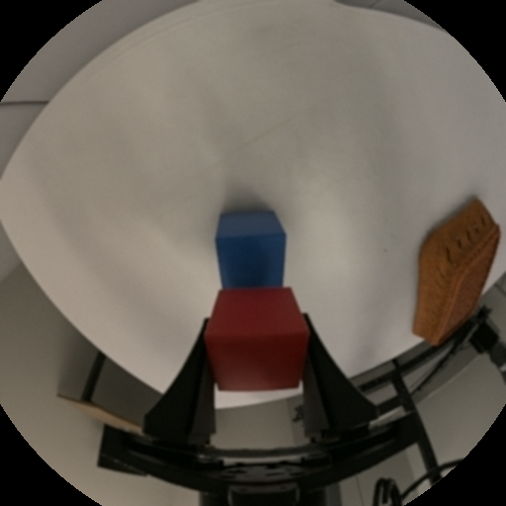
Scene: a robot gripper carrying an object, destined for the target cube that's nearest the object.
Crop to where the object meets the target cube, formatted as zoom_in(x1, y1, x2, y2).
zoom_in(180, 170, 400, 390)
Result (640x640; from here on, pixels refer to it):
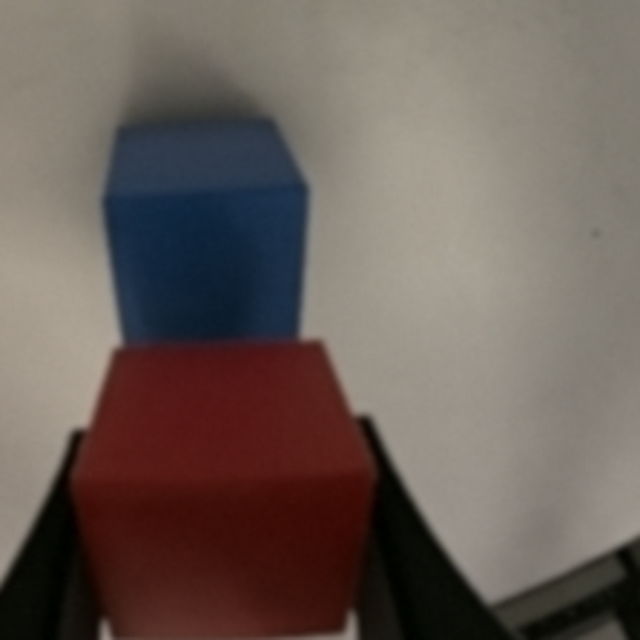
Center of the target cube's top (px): [209, 280]
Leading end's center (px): [221, 425]
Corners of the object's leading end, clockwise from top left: [111, 343], [324, 336], [314, 490], [132, 497]
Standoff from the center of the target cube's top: 25 mm
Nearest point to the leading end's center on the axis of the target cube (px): [218, 346]
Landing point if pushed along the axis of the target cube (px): [213, 357]
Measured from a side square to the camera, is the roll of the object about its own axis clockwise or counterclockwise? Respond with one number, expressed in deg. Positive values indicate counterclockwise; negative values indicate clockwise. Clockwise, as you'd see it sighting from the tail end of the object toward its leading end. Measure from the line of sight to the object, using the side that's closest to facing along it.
-0.2
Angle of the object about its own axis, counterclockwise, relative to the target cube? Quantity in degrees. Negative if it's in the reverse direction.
-0.2
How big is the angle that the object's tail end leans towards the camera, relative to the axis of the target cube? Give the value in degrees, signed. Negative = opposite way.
14.6
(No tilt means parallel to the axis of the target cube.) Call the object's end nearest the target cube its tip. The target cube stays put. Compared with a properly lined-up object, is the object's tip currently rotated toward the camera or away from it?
The tip is rotated 14.6° away from the camera.
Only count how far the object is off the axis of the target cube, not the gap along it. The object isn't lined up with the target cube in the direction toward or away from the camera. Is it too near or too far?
Too far
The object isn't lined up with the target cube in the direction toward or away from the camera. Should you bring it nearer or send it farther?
Nearer
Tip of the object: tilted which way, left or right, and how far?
2.5° to the right
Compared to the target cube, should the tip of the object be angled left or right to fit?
Left.
